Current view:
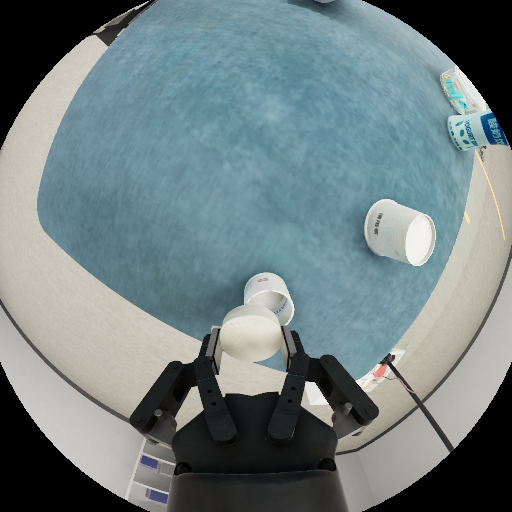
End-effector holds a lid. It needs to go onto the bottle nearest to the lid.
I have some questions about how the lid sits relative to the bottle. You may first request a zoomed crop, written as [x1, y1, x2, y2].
[200, 240, 340, 380]
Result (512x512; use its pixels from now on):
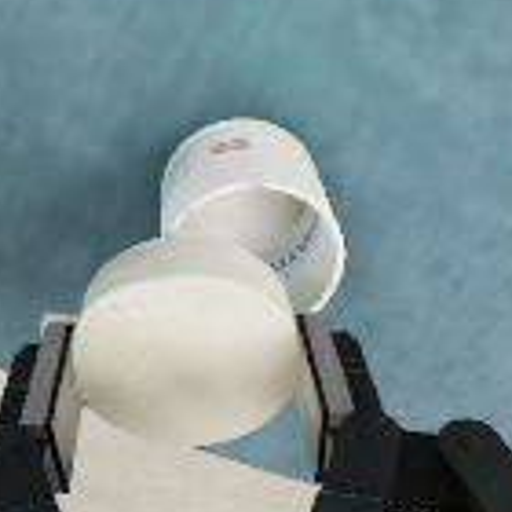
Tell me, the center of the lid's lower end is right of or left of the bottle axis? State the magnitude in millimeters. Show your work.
Leading end at (186, 322), bottle at (252, 264)
Gap along the axis ≈ 9.8 mm
Pushed straight on, it lands at (185, 300)
Its miss has a component of 70.0 px left
Scale that way ≈ 3.81 px/mm
Offset = 70.0 / 3.81 = 18.4 mm
Answer: Left, 18.4 mm
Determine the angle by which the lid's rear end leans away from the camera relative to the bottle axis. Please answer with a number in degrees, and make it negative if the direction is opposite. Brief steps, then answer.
Leading end at (186, 322)
10 mm back along its center line: (186, 347)
If it were straight, that would be at (186, 346)
The difference has a component of 0.7 px farther from the camera
At about 3.14 px/mm, that's 0.7 / 3.14 = 0.2 mm
Its rear end leans asin(0.2 / 10) = 1° that way, so its leading end points closer to the camera
Answer: +1
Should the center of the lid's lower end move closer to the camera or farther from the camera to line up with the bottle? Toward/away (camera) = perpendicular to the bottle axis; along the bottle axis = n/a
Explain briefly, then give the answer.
Leading end at (186, 322), bottle at (252, 264)
Gap along the axis ≈ 9.8 mm
Pushed straight on, it lands at (185, 300)
Its miss has a component of 30.0 px farther from the camera
Scale that way ≈ 3.11 px/mm
Offset = 30.0 / 3.11 = 9.6 mm
Answer: Closer
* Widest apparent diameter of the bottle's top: 185 px
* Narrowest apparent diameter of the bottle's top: 154 px
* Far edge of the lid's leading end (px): (195, 395)
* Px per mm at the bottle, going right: 3.8
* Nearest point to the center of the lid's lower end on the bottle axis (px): (256, 285)
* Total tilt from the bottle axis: 1°
